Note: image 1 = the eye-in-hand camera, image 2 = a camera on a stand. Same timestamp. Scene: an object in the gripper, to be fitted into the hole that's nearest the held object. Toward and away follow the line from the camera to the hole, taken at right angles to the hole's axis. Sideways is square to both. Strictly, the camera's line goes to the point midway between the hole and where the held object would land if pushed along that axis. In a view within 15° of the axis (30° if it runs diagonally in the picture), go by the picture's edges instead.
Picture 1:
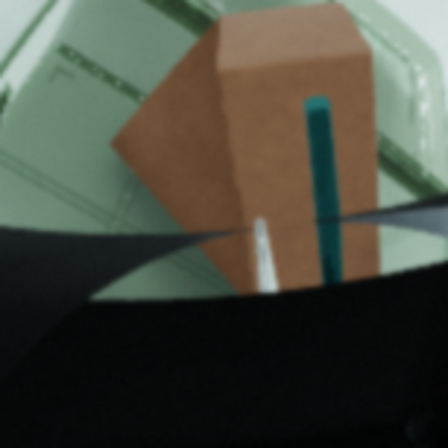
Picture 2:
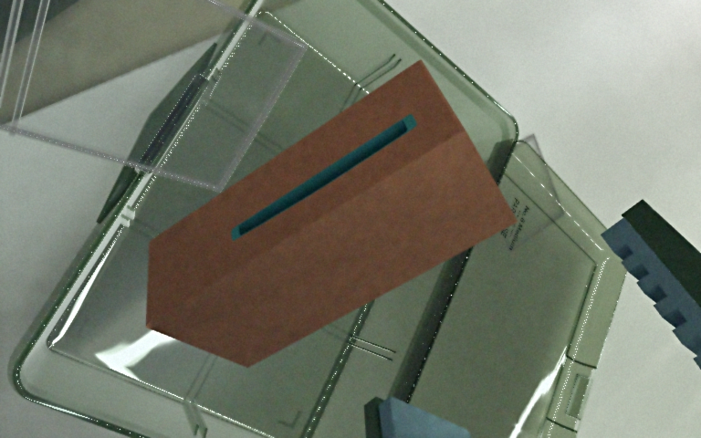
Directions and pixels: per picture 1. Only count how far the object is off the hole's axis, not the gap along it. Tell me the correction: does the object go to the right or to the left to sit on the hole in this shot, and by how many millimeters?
To the right, 15 millimeters
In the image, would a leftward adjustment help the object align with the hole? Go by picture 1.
No
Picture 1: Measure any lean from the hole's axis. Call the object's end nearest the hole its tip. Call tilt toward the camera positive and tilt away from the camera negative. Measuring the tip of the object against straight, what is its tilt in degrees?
+24°
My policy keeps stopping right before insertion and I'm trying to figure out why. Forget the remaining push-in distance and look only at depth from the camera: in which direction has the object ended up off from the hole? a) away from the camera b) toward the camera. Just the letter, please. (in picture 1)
a
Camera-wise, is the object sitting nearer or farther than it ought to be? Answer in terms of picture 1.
farther
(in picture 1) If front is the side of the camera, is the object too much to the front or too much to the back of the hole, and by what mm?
Too much to the back, 5 mm.
